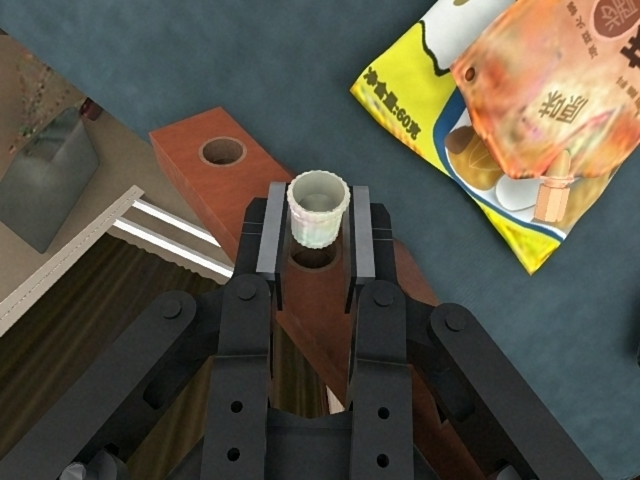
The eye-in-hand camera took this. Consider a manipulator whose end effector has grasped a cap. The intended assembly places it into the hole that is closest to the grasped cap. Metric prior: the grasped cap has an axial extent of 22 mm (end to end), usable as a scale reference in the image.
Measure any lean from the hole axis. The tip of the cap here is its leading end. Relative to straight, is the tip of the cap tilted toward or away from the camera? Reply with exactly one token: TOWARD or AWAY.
AWAY
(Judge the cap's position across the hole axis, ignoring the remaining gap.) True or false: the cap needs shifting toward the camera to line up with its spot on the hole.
False
